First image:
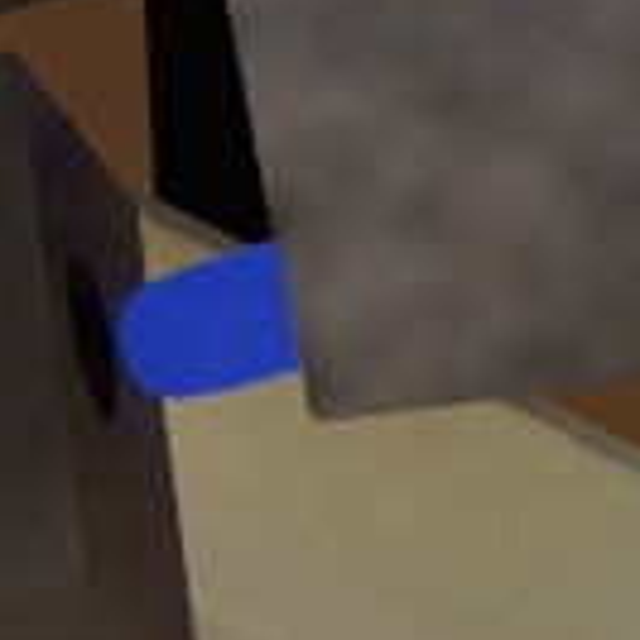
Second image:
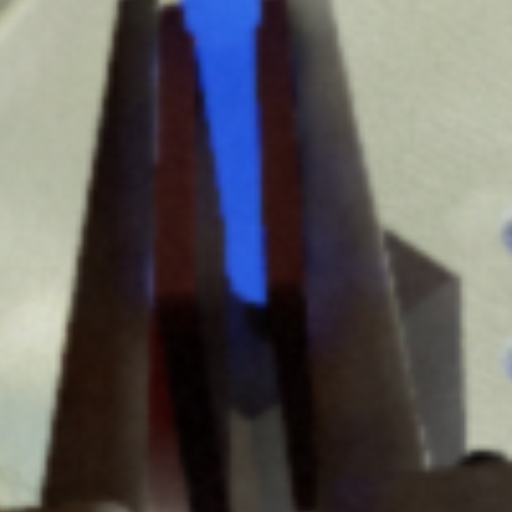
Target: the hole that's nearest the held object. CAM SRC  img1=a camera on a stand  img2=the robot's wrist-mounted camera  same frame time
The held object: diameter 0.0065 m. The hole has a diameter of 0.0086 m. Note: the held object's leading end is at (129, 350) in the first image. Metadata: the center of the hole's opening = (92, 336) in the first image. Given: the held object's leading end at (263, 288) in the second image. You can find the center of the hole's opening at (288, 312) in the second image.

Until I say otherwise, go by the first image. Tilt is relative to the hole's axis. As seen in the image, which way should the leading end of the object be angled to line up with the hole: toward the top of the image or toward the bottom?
top
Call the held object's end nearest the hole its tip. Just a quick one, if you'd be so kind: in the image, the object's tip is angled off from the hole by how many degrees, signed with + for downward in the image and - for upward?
+4°
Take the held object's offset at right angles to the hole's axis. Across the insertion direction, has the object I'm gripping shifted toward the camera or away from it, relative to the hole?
It has shifted away from the camera.
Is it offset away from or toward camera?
Away
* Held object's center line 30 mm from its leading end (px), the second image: (228, 51)
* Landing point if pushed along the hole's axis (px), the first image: (109, 354)
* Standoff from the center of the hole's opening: 1 mm
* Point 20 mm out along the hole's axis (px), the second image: (271, 150)
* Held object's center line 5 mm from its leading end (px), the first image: (226, 322)
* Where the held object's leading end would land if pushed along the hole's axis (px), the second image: (264, 296)
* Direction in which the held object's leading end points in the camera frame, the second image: [0.11, 0.72, 0.68]
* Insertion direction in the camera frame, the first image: [-0.95, 0.17, 0.25]
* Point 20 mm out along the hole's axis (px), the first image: (495, 250)
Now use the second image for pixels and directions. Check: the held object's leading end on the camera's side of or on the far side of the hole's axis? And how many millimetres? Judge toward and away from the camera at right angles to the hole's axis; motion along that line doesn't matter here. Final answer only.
Far side, 2 mm
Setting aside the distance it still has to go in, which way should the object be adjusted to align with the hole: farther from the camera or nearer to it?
Nearer
